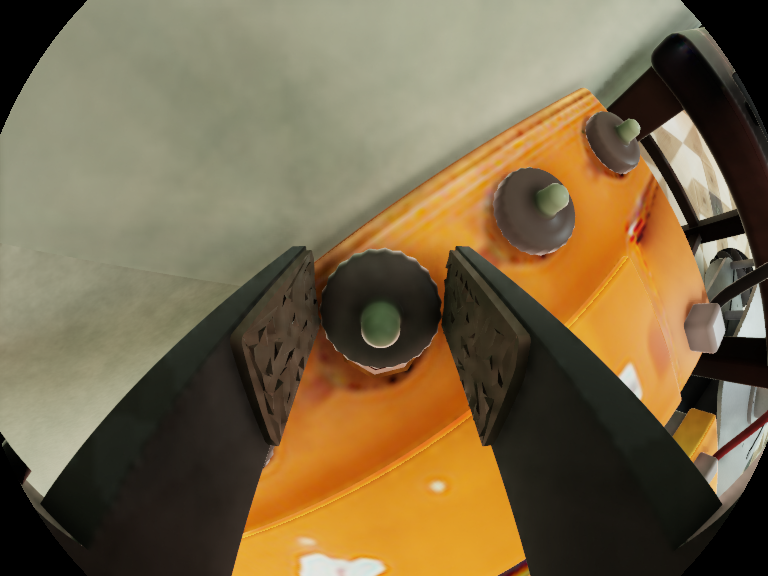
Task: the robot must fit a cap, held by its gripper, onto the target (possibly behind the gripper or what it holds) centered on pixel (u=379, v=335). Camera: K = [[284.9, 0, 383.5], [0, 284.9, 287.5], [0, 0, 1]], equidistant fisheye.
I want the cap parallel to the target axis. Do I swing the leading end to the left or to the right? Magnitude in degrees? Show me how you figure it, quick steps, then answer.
Leading end at (380, 305)
20 mm back along its center line: (380, 327)
If it were straight, that would be at (378, 305)
The difference has a component of 1.6 px to the right
At about 4.16 px/mm, that's 1.6 / 4.16 = 0.4 mm
Its back end leans asin(0.4 / 20) = 1° that way, so its leading end points to the left
Final answer: 1° right

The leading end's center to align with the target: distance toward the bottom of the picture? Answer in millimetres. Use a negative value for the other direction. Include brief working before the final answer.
Leading end at (380, 305), target at (379, 335)
Gap along the axis ≈ 7.0 mm
Pushed straight on, it lands at (381, 305)
Its miss has a component of 29.4 px toward the top of the picture
Scale that way ≈ 2.99 px/mm
Offset = 29.4 / 2.99 = 9.8 mm
Final answer: 9.8

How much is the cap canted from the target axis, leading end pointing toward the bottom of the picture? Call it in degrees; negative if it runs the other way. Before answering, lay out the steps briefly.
Leading end at (380, 305)
20 mm back along its center line: (380, 327)
If it were straight, that would be at (378, 305)
The difference has a component of 22.2 px toward the bottom of the picture
At about 4.15 px/mm, that's 22.2 / 4.15 = 5.3 mm
Its back end leans asin(5.3 / 20) = 15° that way, so its leading end points toward the top of the picture
Final answer: -15
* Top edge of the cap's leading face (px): (380, 247)
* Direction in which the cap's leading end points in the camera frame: [-0.01, -0.20, 0.98]
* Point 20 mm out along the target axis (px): (378, 342)
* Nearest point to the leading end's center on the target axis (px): (379, 337)
